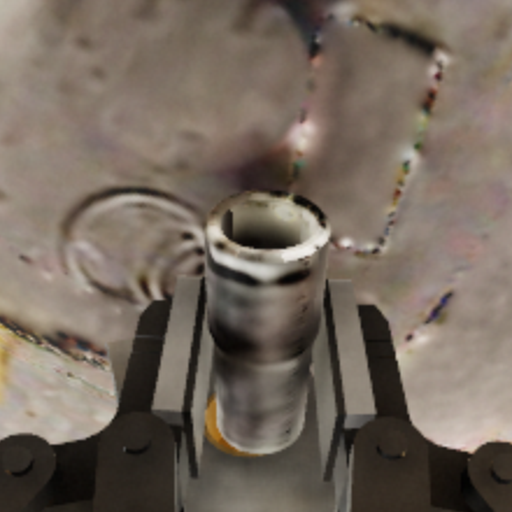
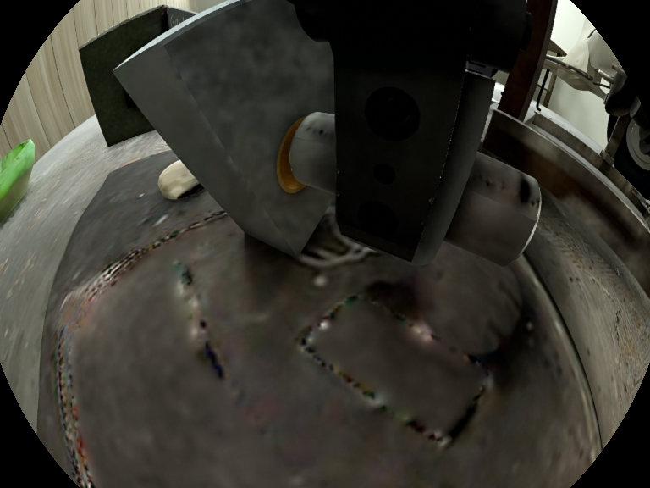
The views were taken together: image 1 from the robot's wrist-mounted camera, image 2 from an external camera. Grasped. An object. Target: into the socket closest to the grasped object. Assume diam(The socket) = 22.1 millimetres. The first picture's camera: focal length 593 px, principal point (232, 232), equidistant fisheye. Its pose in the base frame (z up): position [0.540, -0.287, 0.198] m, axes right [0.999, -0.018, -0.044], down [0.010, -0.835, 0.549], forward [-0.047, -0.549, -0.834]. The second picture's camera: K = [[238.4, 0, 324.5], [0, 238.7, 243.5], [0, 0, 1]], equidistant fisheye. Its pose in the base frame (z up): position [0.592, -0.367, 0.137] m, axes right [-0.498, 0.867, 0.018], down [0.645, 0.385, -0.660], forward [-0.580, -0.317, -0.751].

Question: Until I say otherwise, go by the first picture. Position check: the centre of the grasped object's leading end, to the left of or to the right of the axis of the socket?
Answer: right

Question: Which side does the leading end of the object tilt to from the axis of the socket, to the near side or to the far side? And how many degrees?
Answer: 1.1 degrees to the far side
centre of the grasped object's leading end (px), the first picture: (260, 421)
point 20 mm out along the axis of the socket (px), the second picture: (362, 173)
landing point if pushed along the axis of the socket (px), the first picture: (259, 433)
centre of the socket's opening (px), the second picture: (302, 155)
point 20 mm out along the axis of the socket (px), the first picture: (249, 363)
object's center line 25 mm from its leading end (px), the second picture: (395, 171)
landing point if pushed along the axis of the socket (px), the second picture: (296, 144)
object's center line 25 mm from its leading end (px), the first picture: (262, 351)
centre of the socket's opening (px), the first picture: (249, 417)
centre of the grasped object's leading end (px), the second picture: (309, 147)

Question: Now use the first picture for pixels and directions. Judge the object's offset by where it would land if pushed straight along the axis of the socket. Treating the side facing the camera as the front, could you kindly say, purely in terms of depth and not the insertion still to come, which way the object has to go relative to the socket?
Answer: Toward the back

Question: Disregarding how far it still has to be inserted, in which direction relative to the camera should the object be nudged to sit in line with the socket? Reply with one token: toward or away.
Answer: away
